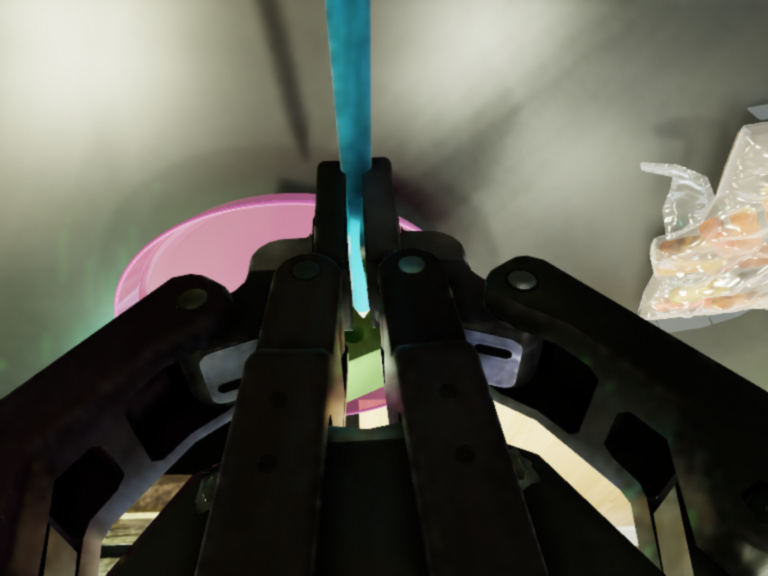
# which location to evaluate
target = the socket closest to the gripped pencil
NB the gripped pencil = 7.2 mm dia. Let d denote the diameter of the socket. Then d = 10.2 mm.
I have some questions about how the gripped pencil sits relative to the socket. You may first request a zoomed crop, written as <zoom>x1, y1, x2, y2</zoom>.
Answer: <zoom>270, 240, 400, 370</zoom>
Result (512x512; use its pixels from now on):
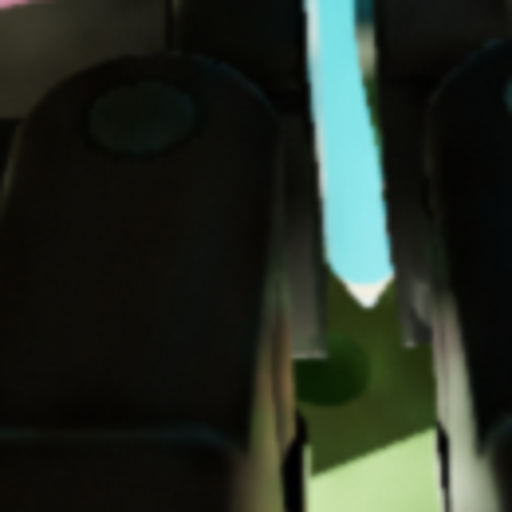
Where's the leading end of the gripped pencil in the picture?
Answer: (367, 302)
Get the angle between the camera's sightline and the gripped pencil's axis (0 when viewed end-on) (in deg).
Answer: 20
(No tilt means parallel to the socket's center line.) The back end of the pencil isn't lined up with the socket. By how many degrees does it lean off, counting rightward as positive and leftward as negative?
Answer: -5°
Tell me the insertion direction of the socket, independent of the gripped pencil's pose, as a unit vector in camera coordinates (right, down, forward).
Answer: [-0.16, 0.64, 0.75]
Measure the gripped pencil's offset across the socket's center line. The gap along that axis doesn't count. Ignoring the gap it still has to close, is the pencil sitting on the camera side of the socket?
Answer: Yes
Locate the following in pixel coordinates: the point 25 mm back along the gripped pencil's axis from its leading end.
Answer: (362, 206)
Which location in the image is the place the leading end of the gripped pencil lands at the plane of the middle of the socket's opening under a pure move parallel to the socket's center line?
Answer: (348, 388)
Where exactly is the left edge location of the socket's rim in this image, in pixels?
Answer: (277, 357)
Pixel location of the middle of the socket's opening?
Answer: (324, 367)
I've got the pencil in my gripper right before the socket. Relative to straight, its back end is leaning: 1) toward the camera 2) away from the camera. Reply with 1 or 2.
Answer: 1
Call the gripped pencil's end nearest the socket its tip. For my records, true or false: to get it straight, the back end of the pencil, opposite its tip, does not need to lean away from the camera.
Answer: False
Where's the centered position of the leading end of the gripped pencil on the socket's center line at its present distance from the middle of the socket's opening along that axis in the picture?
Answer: (341, 280)
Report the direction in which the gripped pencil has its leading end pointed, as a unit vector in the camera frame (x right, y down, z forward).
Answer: [-0.02, 0.39, 0.92]
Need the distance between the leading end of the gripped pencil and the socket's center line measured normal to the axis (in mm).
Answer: 3.7
